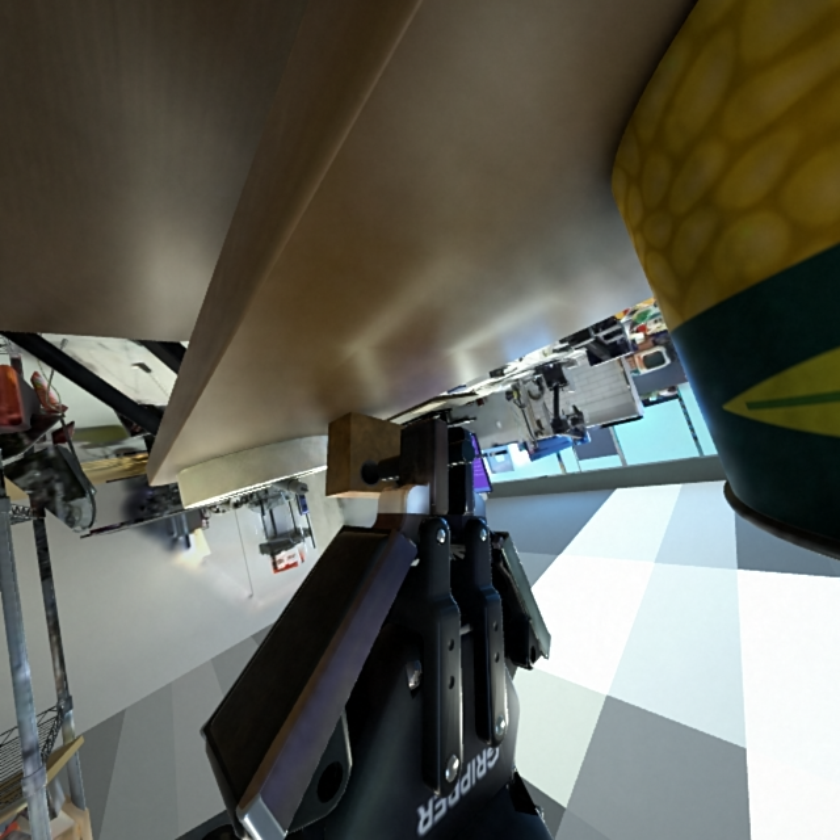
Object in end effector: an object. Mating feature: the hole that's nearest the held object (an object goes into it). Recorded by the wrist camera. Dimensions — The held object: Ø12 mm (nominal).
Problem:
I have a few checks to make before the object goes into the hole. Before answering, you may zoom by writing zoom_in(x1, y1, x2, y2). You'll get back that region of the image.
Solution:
zoom_in(300, 390, 440, 530)
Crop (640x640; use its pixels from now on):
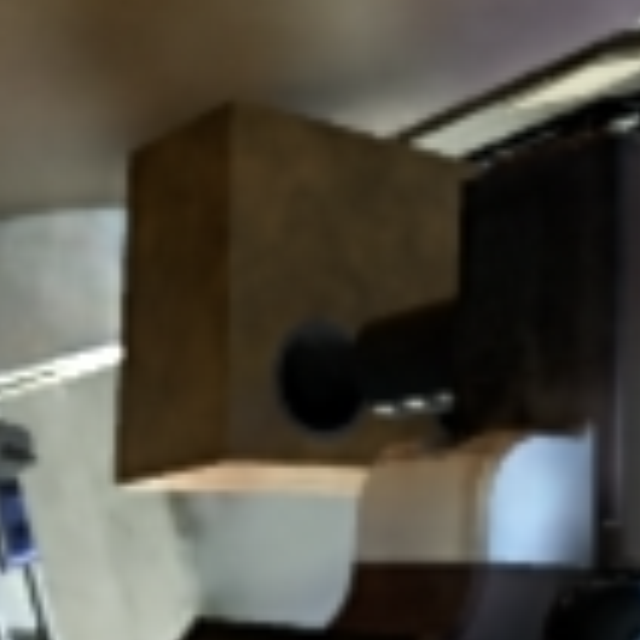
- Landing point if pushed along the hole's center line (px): [277, 394]
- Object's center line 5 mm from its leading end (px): [419, 358]
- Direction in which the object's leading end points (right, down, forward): [-0.69, 0.25, 0.68]
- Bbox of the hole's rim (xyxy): [280, 328, 364, 431]
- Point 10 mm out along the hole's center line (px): [373, 366]
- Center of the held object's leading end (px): [392, 364]
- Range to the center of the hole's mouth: 17.7 cm
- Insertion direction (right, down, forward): [-0.72, 0.28, 0.63]
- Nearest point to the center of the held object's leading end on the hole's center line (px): [438, 348]
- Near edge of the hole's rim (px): [282, 390]
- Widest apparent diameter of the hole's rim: 105 px
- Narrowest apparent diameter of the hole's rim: 83 px
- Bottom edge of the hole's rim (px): [336, 431]
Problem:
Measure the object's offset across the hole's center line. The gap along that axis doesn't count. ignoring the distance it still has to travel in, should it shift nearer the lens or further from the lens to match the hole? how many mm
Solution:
further from the lens, 7.6 mm
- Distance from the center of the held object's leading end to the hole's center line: 0.0076 m
